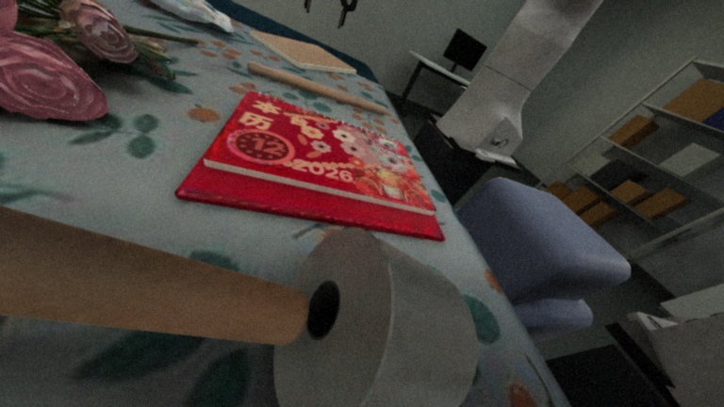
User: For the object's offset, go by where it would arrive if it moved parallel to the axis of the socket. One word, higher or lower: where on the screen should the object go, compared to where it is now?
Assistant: higher
